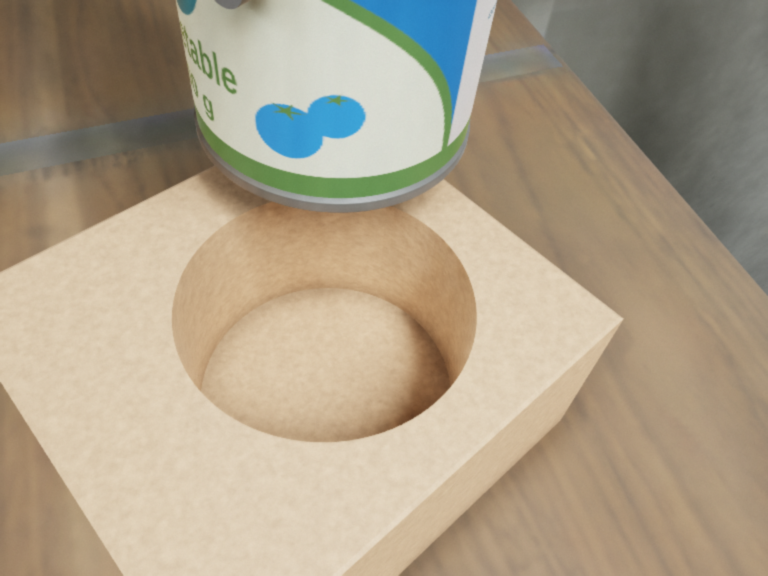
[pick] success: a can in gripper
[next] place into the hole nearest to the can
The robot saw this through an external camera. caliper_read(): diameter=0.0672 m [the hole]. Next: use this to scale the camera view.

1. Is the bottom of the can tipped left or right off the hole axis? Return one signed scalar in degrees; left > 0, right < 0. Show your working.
Bottom at [334, 114]
20 mm back along its center line: [336, 41]
If it were straight, that would be at [334, 41]
The difference has a component of 1.5 px right
At about 4.55 px/mm, that's 1.5 / 4.55 = 0.3 mm
Its top leans asin(0.3 / 20) = 1° that way, so its bottom points left
Answer: 1
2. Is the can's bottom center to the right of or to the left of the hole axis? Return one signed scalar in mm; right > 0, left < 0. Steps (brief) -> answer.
Bottom at [334, 114], hole at [327, 301]
Gap along the axis ≈ 16.1 mm
Pushed straight in, it lands at [334, 164]
Its miss has a component of 7.0 px right
Scale that way ≈ 4.11 px/mm
Offset = 7.0 / 4.11 = 1.7 mm
Answer: 1.7
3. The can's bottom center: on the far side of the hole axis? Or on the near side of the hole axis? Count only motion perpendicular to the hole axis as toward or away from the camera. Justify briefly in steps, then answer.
Bottom at [334, 114], hole at [327, 301]
Gap along the axis ≈ 16.1 mm
Pushed straight in, it lands at [334, 164]
Its miss has a component of 135.8 px to the far side
Scale that way ≈ 3.04 px/mm
Offset = 135.8 / 3.04 = 44.7 mm
Answer: Far side
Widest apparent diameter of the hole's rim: 305 px
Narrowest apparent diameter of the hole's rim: 247 px
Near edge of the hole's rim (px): [326, 442]
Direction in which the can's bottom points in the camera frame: [-0.08, 0.60, 0.80]
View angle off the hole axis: 36°
